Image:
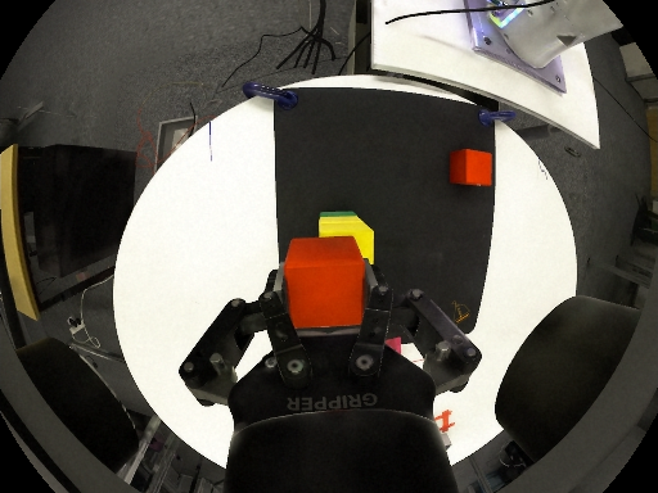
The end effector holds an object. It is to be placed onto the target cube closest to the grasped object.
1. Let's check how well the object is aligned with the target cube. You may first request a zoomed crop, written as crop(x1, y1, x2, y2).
crop(220, 160, 400, 340)
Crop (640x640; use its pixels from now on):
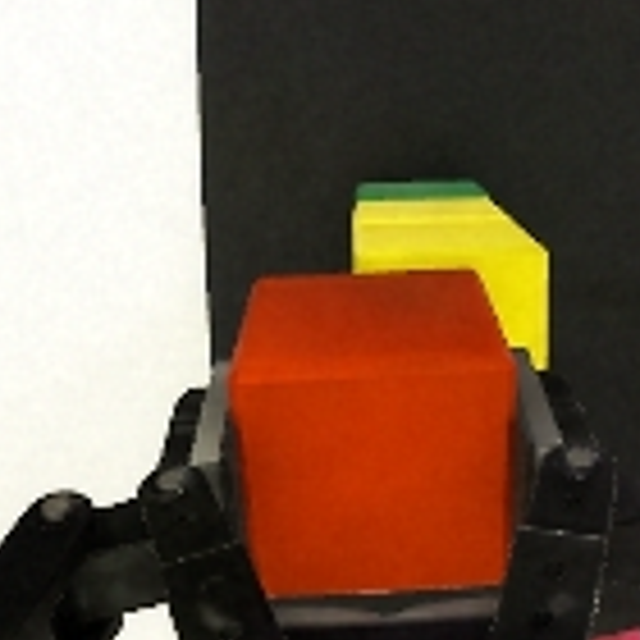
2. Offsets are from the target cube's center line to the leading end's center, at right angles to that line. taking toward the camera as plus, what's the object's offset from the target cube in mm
+5.7 mm
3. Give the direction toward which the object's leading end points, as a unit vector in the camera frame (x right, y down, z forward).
[-0.04, -0.36, 0.93]
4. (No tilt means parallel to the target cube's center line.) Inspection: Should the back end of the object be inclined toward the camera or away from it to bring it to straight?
The back end should be inclined 8° toward the camera.
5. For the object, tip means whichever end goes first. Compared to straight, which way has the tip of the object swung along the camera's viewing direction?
Toward the camera
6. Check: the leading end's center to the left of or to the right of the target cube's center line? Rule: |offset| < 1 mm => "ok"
Left
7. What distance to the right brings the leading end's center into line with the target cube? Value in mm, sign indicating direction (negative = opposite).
+21.4
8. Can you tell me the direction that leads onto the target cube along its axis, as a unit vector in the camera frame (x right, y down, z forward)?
[-0.03, -0.24, 0.97]
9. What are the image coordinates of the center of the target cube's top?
[454, 344]
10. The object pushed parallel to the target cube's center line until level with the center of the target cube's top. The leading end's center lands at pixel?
[369, 340]
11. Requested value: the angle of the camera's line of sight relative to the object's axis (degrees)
26 degrees
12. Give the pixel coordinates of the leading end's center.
[370, 372]
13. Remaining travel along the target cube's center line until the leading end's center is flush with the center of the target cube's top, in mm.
Hard to tell at this size: about 7 to 31 mm. A closer look would help.
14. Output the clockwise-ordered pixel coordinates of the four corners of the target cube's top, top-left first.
[358, 255], [547, 249], [544, 426], [364, 434]
